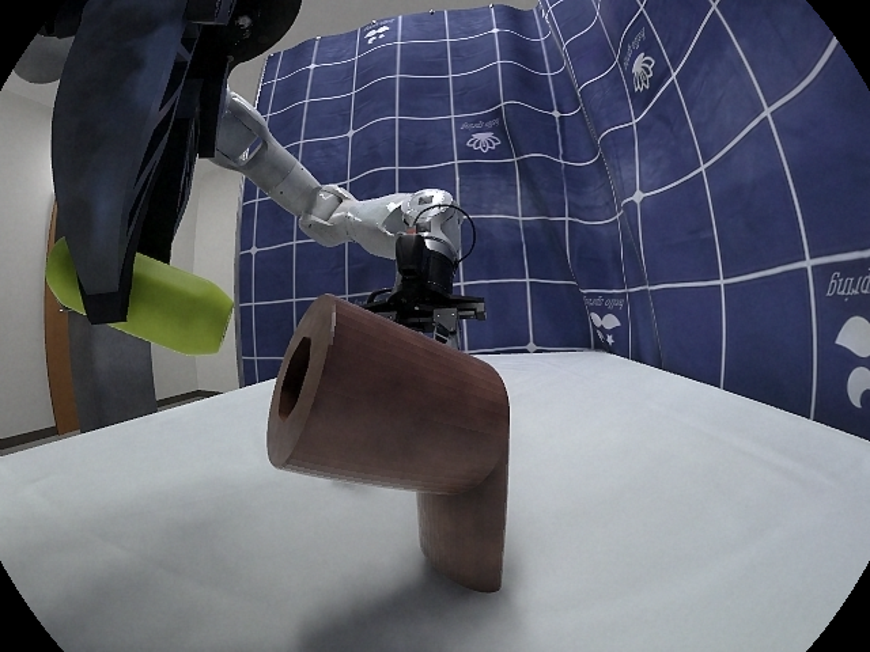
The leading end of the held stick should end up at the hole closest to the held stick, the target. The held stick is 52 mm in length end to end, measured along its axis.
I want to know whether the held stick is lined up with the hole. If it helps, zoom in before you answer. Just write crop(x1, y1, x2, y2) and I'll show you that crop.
crop(0, 100, 380, 480)
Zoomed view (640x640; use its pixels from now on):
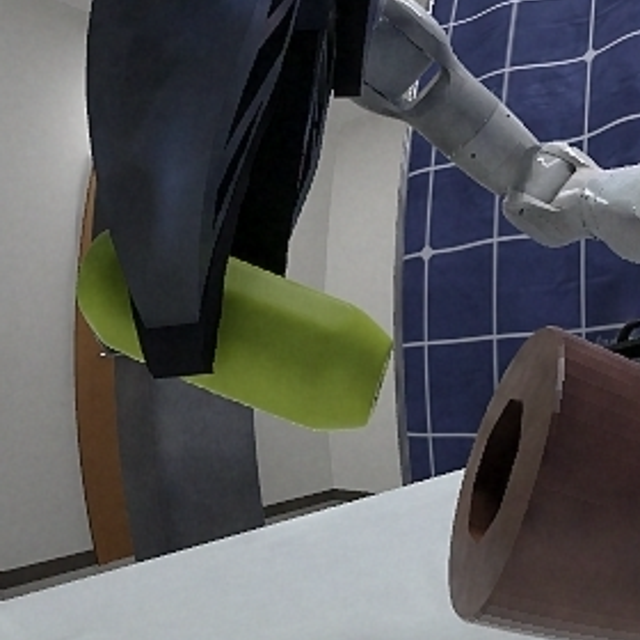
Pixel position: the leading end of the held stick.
(380, 384)
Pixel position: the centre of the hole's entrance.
(493, 468)
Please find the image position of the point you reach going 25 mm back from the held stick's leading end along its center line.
(231, 328)
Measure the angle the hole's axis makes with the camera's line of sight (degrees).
77
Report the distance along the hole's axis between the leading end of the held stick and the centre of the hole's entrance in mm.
18.6 mm
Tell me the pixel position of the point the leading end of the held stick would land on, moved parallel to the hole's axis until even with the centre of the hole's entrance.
(493, 428)
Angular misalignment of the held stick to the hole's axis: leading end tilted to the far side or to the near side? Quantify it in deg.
3° to the near side
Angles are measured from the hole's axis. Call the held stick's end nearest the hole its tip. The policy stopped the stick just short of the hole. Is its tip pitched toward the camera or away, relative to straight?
Its tip is pitched toward the camera.
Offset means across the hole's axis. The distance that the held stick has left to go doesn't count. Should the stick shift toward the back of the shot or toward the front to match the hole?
Toward the front
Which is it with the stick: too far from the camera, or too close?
Too far from the camera, 8.1 mm.
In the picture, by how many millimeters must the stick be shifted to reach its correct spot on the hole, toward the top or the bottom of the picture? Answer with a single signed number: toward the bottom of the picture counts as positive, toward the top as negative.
+5.5 mm
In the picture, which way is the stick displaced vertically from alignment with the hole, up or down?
Up
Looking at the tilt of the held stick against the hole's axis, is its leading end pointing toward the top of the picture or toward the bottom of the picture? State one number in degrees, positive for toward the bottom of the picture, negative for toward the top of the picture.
-2
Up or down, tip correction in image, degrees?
Down 2°
